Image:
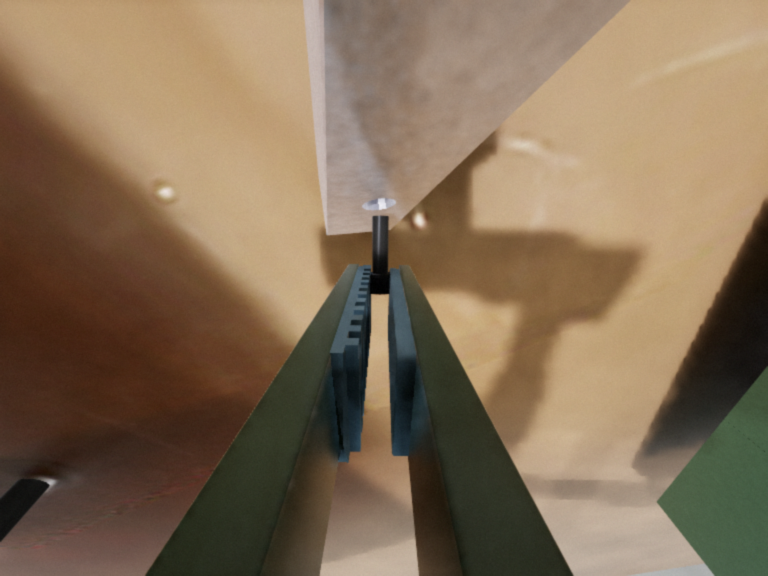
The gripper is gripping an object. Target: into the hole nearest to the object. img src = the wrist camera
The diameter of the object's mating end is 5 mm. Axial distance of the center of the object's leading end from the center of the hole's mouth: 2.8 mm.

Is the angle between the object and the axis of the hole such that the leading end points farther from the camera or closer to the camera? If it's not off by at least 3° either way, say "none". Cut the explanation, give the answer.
Closer
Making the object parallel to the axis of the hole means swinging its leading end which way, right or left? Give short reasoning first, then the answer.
Leading end at (380, 216)
20 mm back along its center line: (380, 282)
If it were straight, that would be at (389, 282)
The difference has a component of 9.1 px left
At about 3.26 px/mm, that's 9.1 / 3.26 = 2.8 mm
Its tail end leans asin(2.8 / 20) = 8° that way, so its leading end points right
=> Left
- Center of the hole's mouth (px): (379, 204)
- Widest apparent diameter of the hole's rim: 34 px
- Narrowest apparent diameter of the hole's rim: 11 px
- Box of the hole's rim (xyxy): [362, 198, 395, 210]
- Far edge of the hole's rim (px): (379, 209)
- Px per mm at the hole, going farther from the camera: 1.1
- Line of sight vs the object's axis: 83°
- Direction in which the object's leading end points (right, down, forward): [0.00, -0.99, -0.16]
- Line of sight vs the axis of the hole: 73°
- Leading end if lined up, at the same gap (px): (380, 214)
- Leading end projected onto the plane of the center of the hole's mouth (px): (379, 207)
